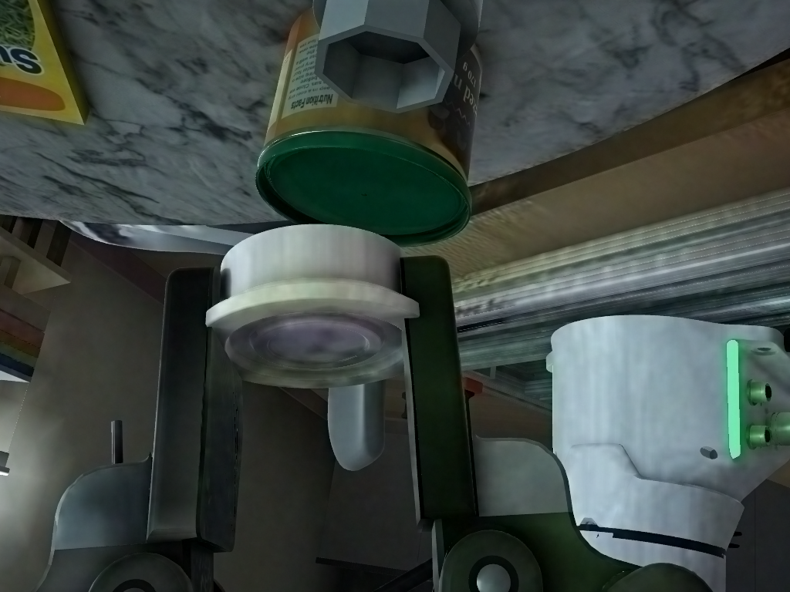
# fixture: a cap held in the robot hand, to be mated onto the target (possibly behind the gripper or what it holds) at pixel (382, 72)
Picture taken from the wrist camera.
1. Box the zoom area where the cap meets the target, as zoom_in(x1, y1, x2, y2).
zoom_in(110, 0, 590, 480)
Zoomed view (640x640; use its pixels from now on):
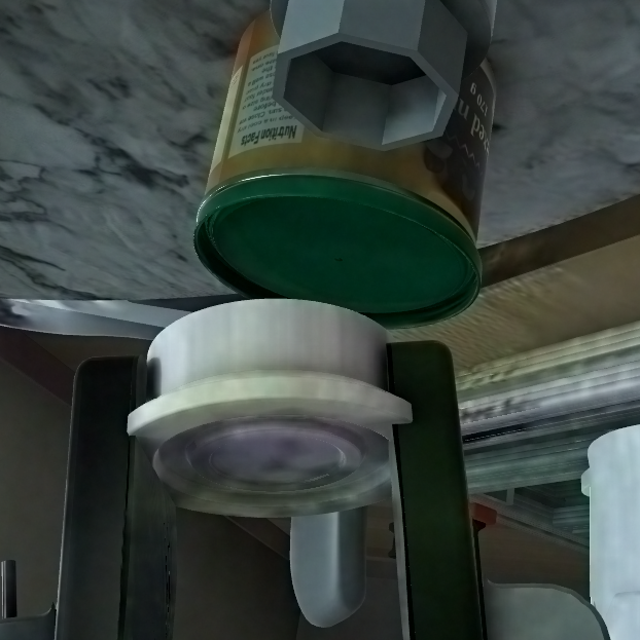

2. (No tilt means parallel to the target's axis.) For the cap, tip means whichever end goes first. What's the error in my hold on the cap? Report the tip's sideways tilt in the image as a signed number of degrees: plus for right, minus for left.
-11°

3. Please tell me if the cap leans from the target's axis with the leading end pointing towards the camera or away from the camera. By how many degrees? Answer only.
8° away

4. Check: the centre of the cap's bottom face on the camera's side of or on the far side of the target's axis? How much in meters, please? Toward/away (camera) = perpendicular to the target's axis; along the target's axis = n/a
0.0024 m to the far side

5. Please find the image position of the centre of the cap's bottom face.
(275, 359)

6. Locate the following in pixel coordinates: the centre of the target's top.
(362, 96)

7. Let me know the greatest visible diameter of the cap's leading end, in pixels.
253

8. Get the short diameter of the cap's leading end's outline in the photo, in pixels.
119

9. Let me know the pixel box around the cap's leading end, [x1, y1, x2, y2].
[147, 294, 400, 412]

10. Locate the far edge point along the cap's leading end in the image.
(270, 413)

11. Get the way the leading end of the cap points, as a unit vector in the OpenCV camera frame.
[-0.06, -0.90, 0.44]

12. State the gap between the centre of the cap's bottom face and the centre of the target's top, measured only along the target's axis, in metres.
0.0351

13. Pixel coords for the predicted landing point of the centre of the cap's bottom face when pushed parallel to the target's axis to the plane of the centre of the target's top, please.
(325, 100)

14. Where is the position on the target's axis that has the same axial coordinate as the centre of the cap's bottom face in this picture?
(315, 359)
